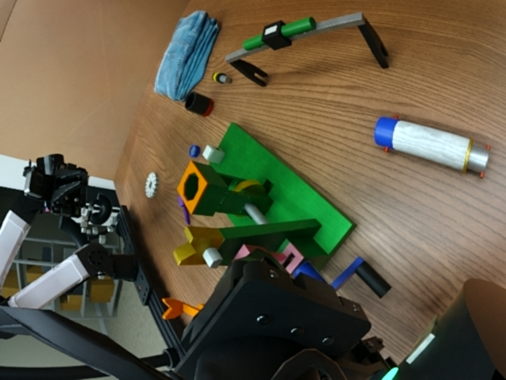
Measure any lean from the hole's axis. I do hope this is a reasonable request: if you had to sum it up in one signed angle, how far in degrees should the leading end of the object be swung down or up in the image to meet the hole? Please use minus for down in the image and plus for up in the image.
+7°
